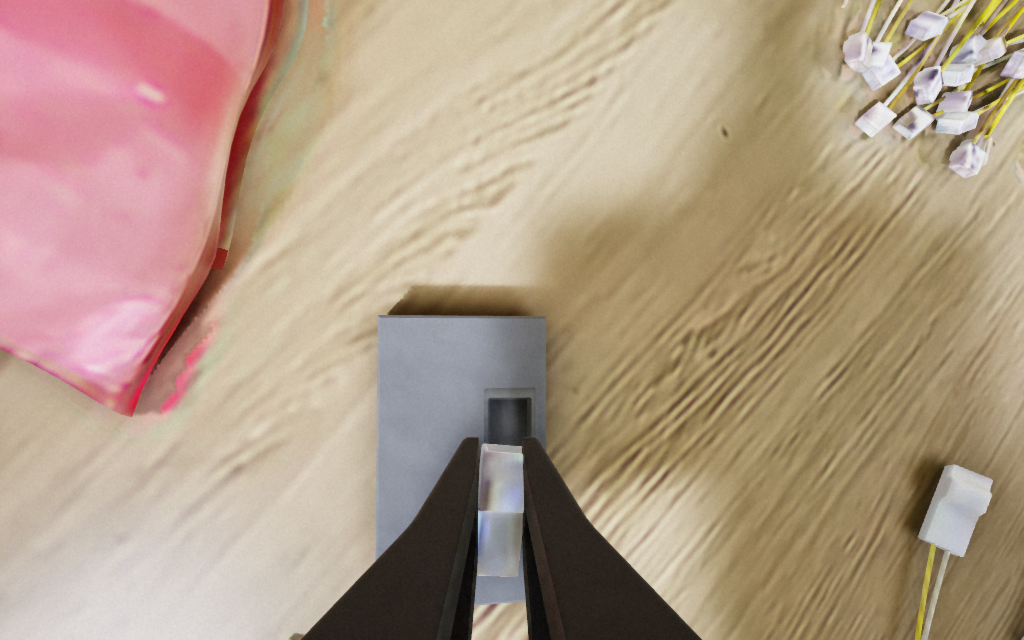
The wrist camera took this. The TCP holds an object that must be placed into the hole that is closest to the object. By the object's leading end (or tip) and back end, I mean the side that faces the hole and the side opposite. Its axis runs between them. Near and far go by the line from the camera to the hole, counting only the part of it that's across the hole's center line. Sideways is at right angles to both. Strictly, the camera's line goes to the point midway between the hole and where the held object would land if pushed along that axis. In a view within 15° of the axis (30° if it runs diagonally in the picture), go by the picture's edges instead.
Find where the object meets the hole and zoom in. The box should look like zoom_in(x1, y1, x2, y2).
zoom_in(320, 330, 620, 630)
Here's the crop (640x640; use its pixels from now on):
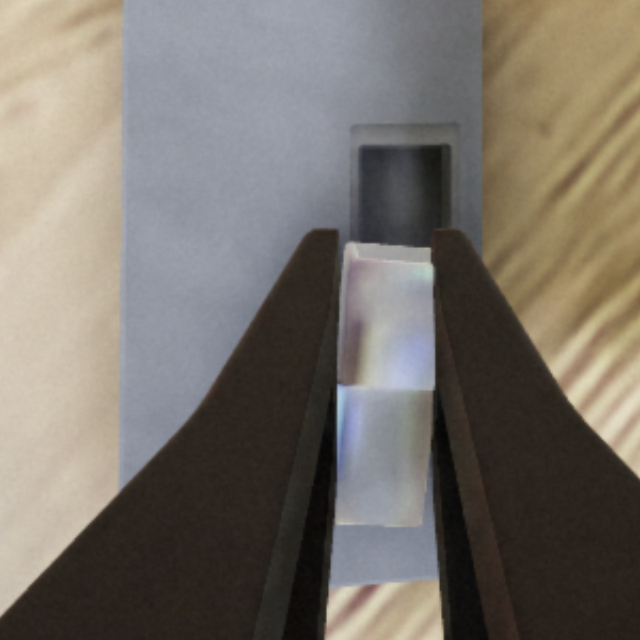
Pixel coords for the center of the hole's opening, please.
(405, 257)
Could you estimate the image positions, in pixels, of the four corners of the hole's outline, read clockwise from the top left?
(359, 145), (451, 143), (451, 369), (358, 374)
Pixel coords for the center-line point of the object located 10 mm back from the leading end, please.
(389, 406)
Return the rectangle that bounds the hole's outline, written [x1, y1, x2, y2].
[358, 143, 451, 374]
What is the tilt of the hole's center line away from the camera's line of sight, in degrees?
15.7 deg
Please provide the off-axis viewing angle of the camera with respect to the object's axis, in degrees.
20.7 deg
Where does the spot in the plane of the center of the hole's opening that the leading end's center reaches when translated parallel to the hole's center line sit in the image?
(361, 323)
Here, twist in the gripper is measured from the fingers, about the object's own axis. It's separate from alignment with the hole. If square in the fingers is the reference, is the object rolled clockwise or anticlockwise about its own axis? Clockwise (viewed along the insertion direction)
clockwise
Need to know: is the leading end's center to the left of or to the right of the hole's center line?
left
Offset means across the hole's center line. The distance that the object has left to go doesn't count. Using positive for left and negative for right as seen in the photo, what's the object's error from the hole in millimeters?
+8.3 mm
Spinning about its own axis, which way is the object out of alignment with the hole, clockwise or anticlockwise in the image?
It's out clockwise.
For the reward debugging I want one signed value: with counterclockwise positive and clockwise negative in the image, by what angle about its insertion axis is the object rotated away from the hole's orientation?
-6.2°
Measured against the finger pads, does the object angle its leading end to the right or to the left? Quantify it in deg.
left, 6.3 deg
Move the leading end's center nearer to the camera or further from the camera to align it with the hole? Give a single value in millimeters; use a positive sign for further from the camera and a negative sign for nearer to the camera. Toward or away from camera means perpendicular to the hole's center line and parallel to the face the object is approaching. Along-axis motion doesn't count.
-4.3
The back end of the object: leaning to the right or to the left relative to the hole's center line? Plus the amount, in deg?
left, 1.9 deg
